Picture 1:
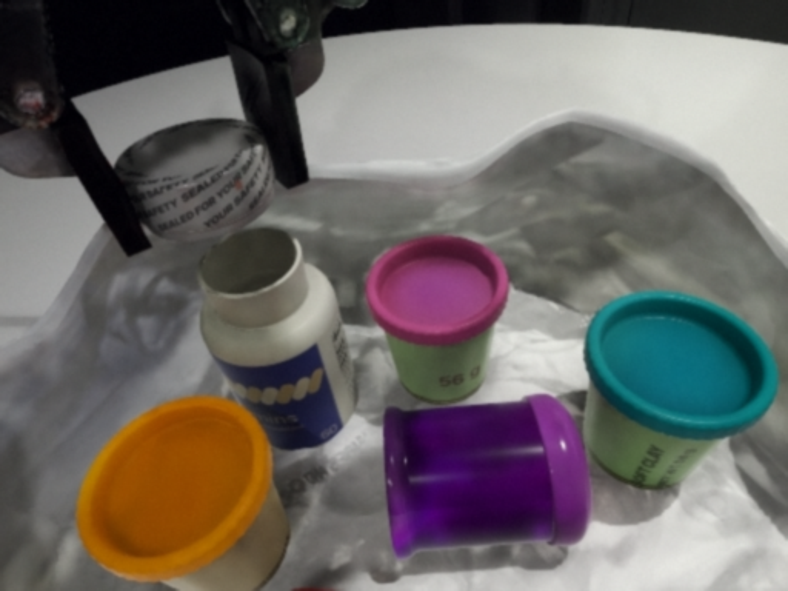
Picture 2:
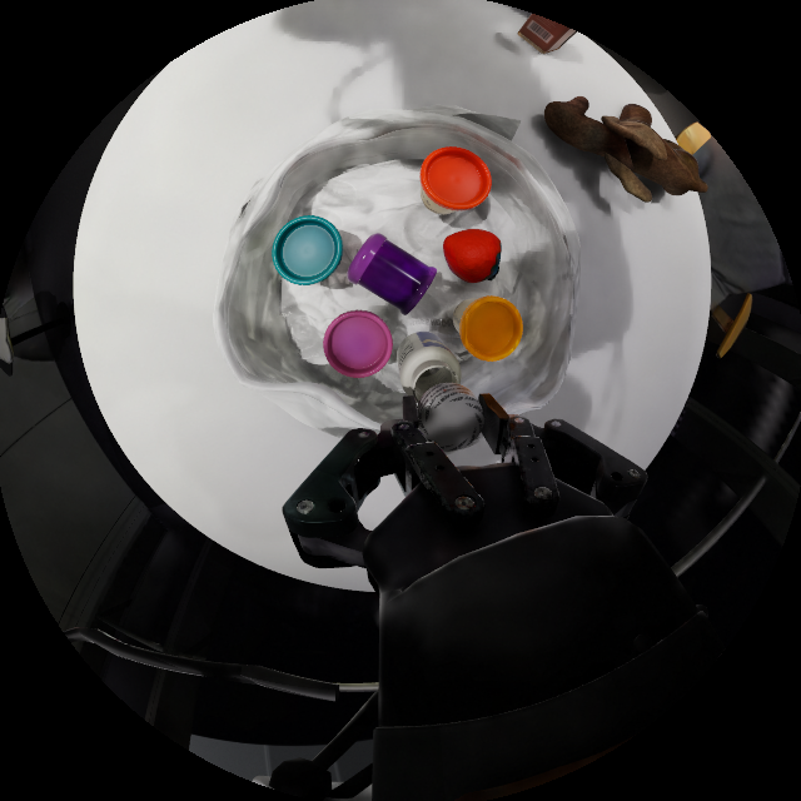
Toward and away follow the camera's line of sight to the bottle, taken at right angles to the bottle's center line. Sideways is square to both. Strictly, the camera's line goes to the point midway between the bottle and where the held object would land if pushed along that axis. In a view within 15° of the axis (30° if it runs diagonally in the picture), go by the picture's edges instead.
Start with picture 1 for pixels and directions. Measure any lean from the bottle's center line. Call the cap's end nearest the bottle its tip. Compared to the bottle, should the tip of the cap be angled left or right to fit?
Right.

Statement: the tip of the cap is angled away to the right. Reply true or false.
false

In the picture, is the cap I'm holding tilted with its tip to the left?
Yes

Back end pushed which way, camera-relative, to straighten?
Toward the camera.

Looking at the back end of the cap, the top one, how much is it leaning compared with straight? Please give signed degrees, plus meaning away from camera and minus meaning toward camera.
+1.7°

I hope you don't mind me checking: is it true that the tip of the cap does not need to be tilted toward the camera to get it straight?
Yes

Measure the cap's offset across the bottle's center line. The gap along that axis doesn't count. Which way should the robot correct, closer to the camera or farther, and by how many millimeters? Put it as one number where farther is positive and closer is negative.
-5.4 mm

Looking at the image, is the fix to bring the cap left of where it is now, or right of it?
The fix is to bring it right.

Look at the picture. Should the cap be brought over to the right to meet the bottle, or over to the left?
right
